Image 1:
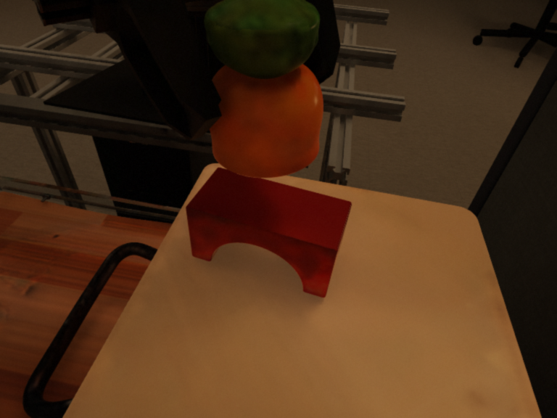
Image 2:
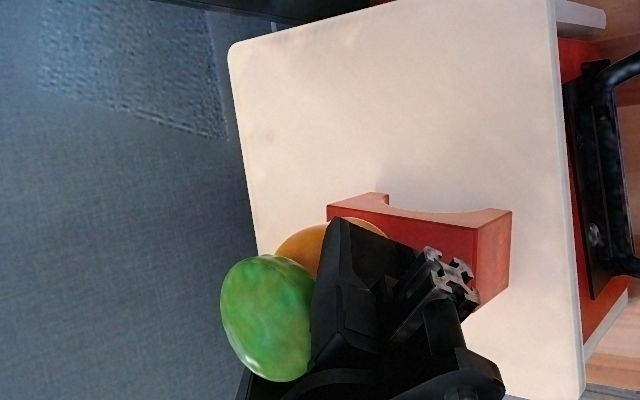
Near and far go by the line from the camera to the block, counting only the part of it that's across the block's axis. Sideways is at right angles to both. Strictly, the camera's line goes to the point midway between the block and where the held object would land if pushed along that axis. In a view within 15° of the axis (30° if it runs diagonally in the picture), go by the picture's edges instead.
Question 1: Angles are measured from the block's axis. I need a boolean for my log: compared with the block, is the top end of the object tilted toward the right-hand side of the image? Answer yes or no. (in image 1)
no

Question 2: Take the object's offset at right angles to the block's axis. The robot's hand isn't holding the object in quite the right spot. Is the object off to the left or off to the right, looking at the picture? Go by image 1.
It's off to the left.

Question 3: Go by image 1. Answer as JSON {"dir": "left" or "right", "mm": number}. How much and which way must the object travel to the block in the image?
{"dir": "right", "mm": 2.9}

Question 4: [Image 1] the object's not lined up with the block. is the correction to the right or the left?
to the right
